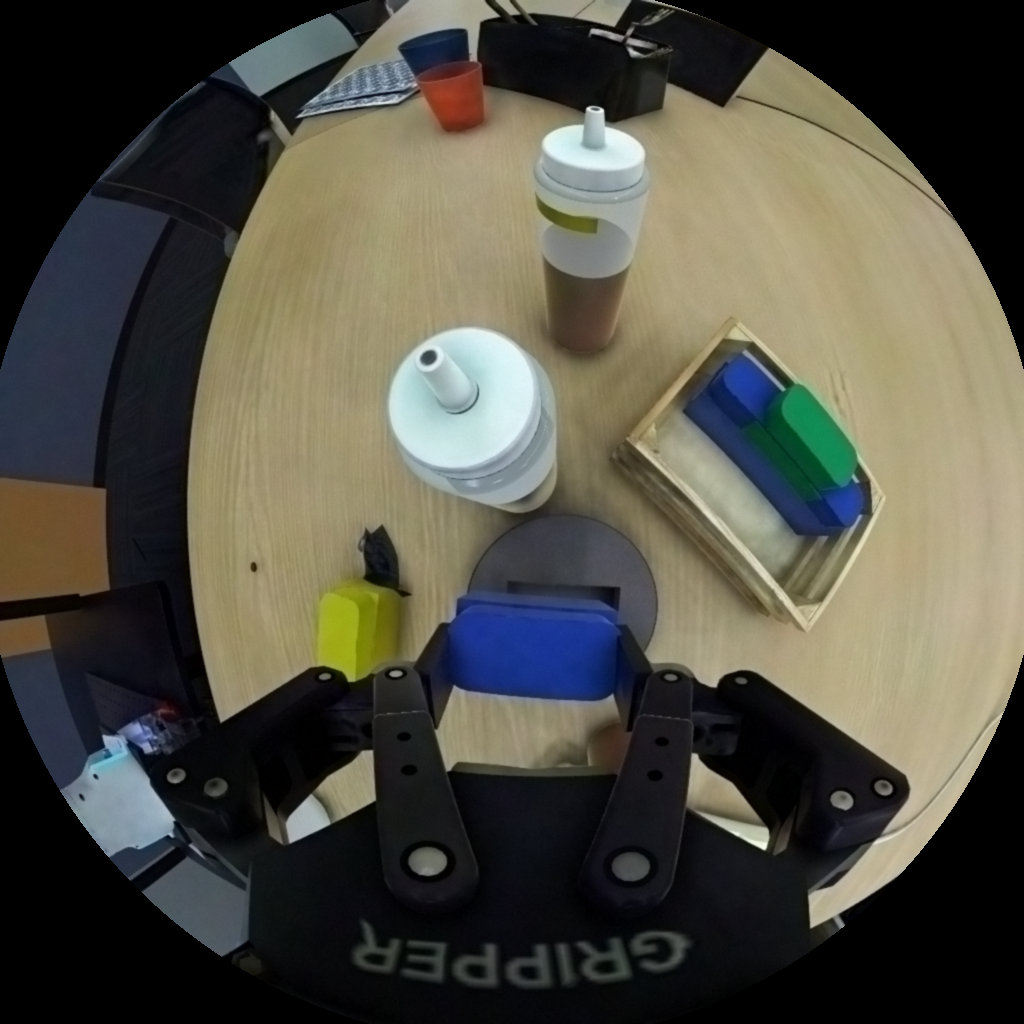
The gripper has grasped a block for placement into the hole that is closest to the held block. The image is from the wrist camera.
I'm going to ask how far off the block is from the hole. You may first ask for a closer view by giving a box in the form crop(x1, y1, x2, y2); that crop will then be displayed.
crop(350, 450, 650, 750)
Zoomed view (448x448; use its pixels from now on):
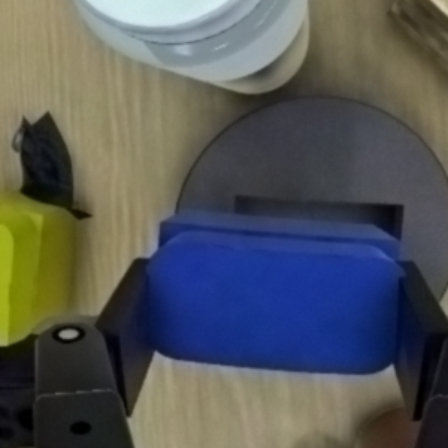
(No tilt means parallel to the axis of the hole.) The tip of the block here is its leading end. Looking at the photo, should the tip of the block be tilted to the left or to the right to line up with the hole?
To the right.
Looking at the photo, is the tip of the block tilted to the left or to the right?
To the left.
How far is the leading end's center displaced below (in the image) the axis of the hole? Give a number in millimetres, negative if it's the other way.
0.2
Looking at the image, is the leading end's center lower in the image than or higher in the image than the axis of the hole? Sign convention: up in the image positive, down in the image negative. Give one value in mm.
-0.2
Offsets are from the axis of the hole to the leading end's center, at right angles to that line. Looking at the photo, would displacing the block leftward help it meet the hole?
No
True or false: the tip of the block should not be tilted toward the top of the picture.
False
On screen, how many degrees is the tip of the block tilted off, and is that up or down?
5°, down
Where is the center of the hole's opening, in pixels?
[316, 242]
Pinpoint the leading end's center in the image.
[274, 264]
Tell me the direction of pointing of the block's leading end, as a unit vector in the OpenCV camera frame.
[0.05, 0.13, 0.99]
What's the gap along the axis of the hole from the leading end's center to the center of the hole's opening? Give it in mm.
Can't tell exactly when looking along the axis: about 15 to 37 mm. A side view would help.
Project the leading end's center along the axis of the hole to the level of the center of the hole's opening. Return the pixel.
[279, 242]
